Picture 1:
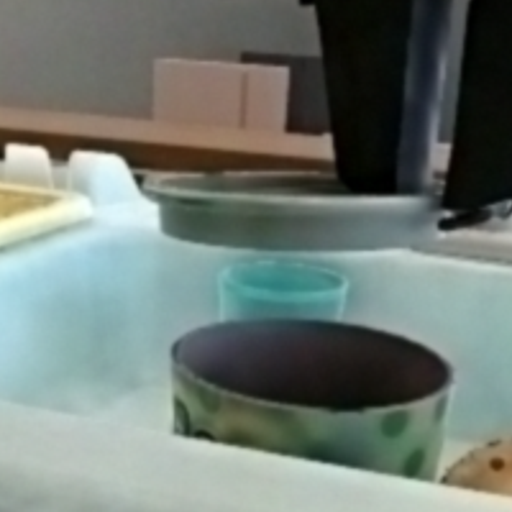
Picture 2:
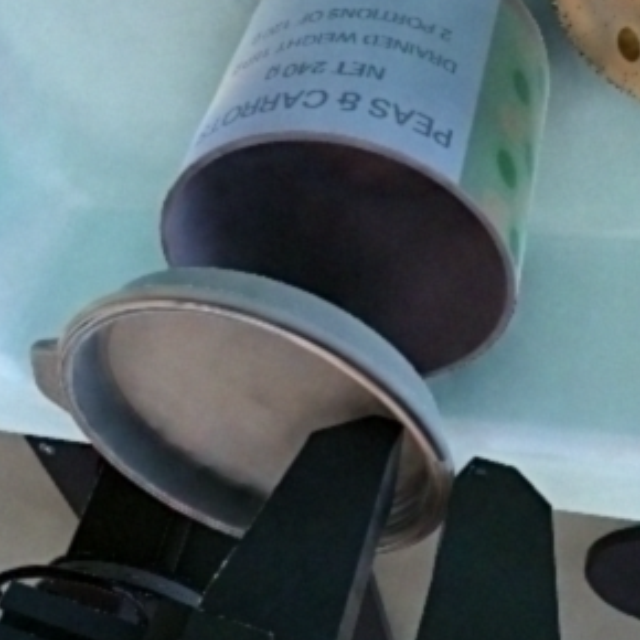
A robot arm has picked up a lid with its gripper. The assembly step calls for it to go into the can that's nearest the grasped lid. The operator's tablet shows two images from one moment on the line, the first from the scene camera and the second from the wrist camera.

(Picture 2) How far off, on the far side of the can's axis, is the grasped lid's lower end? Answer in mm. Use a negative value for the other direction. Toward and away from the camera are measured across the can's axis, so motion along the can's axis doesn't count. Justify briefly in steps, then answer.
Picture 2: leading end at x=262, y=397, can at x=330, y=273
Picture 1: leading end at x=301, y=230, can at x=312, y=357
Let g be the gap along the axis, d the offset away from picture 2's camera, and s the offset to the right in picture 2
s ≈ -4.4 mm
In picture 2 it looks 22.1 mm out along the axis: 0.77 g + 0.64 d + 0.01 s = 22.1
In picture 1 it looks 25.6 mm out along the axis: 0.95 g - 0.27 d - 0.17 s = 25.6
Solving: g = 26.8 mm, d = 2.3 mm
Answer: 2.3
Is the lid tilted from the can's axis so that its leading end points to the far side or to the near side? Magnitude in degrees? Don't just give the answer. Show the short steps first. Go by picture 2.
Leading end at x=262, y=397
10 mm back along its center line: x=240, y=447
If it were straight, that would be at x=244, y=449
The difference has a component of 0.5 px to the near side
At about 3.16 px/mm, that's 0.5 / 3.16 = 0.2 mm
Its back end leans asin(0.2 / 10) = 1° that way, so its leading end points to the far side
Answer: 1 degree to the far side
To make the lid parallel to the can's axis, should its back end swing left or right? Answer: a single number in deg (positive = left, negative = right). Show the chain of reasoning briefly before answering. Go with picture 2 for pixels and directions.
Leading end at x=262, y=397
10 mm back along its center line: x=240, y=447
If it were straight, that would be at x=244, y=449
The difference has a component of 4.8 px left
At about 6.49 px/mm, that's 4.8 / 6.49 = 0.7 mm
Its back end leans asin(0.7 / 10) = 4° that way, so its leading end points right
Answer: -4
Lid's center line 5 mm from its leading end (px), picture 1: x=302, y=205
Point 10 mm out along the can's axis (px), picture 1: x=316, y=313
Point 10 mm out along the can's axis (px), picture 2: x=316, y=317
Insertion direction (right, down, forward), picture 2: [0.29, -0.75, 0.59]
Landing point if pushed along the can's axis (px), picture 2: x=303, y=274
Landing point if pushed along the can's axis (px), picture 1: x=289, y=355
